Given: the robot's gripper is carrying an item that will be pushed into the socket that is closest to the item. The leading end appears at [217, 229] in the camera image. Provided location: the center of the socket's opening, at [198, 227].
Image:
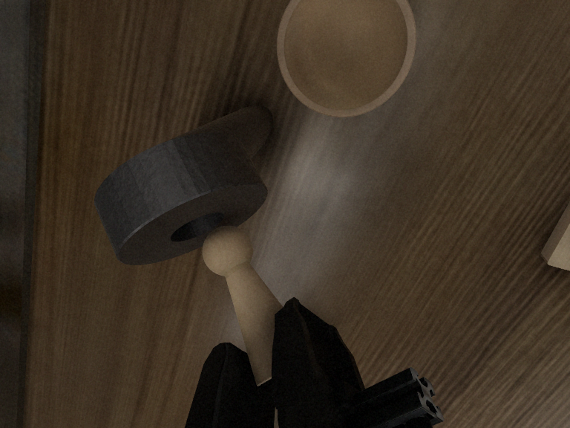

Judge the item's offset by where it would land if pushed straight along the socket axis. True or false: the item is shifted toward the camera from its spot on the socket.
False
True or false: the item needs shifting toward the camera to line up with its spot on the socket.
True
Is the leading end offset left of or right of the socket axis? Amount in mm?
6.5 mm right
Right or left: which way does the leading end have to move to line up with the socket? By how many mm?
6.5 mm left
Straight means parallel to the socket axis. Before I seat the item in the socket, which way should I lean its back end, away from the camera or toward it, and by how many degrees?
Away from the camera, by 6.8 degrees.
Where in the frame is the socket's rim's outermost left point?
[171, 240]
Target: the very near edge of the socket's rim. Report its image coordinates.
[193, 219]
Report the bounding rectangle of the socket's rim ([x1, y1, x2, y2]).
[170, 212, 224, 241]
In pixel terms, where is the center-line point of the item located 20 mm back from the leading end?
[238, 271]
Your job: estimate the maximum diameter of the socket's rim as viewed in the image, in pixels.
59
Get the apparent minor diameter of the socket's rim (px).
17
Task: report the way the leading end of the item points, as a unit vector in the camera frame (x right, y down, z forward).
[-0.48, -0.81, 0.33]
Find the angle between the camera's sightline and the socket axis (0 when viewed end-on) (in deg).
73.1
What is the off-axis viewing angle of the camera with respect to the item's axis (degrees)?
67.9
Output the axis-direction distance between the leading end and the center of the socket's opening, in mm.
3.0
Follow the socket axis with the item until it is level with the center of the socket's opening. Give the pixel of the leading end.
[214, 223]
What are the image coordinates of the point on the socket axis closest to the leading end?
[201, 233]
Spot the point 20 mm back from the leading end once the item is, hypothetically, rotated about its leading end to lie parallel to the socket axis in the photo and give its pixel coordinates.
[238, 273]
